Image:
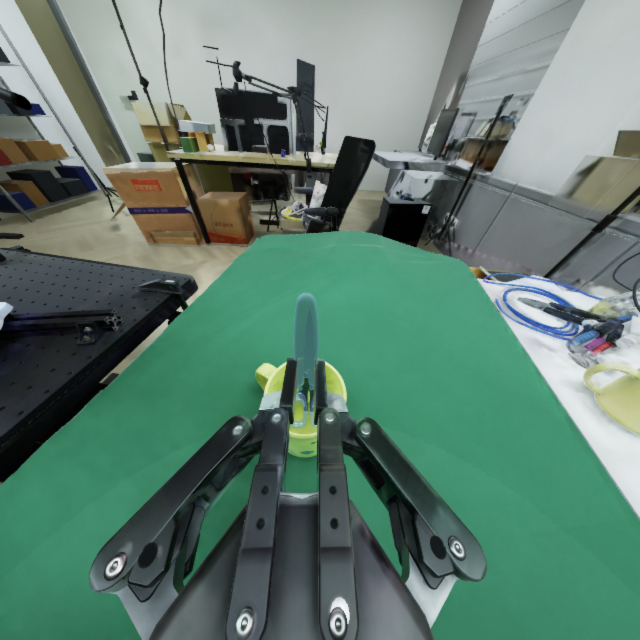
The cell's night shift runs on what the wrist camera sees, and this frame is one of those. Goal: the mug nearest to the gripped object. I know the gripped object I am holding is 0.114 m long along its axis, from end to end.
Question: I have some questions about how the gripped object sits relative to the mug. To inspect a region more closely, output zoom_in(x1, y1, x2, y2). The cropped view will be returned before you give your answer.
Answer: zoom_in(230, 340, 410, 520)
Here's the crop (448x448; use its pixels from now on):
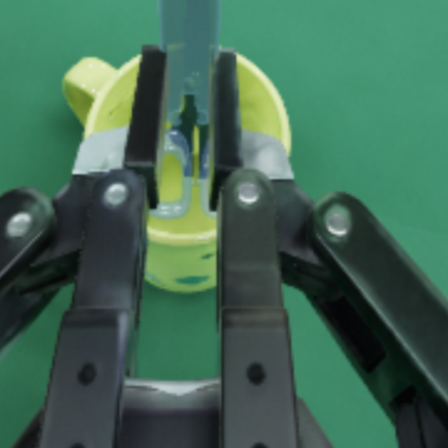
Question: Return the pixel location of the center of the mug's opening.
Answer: [188, 127]
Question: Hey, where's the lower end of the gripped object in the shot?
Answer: [189, 117]
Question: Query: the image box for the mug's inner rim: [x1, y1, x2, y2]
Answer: [90, 47, 283, 234]
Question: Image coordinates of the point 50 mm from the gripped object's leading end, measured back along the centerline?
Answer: [189, 50]
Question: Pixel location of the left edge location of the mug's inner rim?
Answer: [91, 131]
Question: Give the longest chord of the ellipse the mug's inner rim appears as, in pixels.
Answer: 194 px
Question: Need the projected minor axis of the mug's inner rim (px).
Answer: 186 px
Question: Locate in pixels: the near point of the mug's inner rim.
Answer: [189, 234]
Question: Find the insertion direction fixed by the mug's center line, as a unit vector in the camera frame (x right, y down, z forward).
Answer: [-0.05, 0.70, 0.71]
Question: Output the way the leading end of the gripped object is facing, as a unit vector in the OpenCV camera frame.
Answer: [-0.06, 0.65, 0.76]
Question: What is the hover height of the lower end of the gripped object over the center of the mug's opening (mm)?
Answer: 26.1 mm
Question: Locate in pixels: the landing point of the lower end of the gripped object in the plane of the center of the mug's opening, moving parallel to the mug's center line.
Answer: [189, 147]
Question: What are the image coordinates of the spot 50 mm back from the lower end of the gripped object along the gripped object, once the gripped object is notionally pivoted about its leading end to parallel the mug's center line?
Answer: [187, 40]
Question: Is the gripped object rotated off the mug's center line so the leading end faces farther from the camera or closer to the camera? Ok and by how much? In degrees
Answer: Farther, 4 deg
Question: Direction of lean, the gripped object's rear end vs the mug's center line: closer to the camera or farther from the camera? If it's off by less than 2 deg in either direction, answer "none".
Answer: Closer
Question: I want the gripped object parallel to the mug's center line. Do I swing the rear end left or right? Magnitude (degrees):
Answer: 0 deg
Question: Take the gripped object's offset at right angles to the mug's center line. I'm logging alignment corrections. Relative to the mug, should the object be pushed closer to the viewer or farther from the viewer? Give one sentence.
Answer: It should be pushed farther from the viewer.
